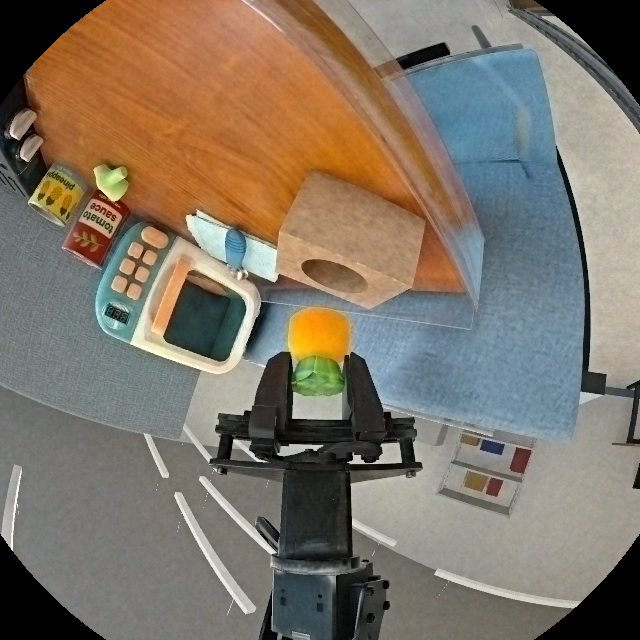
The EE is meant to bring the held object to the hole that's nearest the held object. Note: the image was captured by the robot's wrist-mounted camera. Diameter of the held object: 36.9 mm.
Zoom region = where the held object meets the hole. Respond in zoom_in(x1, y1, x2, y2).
zoom_in(200, 200, 400, 400)
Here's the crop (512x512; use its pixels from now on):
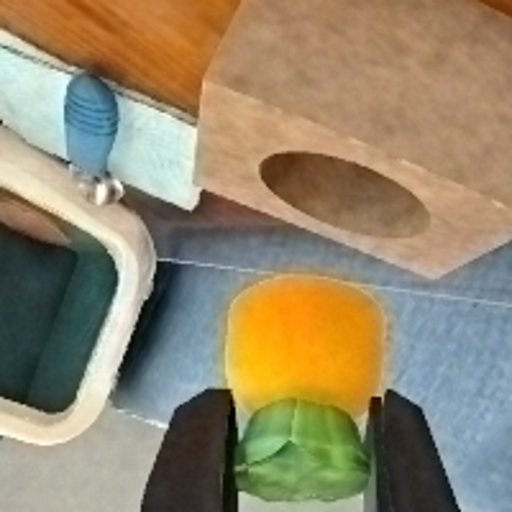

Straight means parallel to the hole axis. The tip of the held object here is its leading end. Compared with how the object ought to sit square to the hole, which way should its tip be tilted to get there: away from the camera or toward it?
Toward it

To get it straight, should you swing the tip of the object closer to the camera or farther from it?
closer

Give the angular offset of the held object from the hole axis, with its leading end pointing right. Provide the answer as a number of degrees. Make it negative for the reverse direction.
-13.9

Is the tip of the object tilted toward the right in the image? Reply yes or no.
no

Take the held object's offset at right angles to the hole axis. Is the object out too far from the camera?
Yes

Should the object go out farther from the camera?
No
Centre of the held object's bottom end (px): (307, 313)
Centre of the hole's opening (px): (343, 198)
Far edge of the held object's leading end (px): (301, 347)
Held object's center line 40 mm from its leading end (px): (298, 476)
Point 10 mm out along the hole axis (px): (330, 237)
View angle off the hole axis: 68.4°

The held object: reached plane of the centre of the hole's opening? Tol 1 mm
No
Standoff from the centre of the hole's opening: 26 mm
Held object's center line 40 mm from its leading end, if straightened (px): (251, 473)
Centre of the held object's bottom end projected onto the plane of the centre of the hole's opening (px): (341, 217)
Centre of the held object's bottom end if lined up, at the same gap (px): (307, 301)
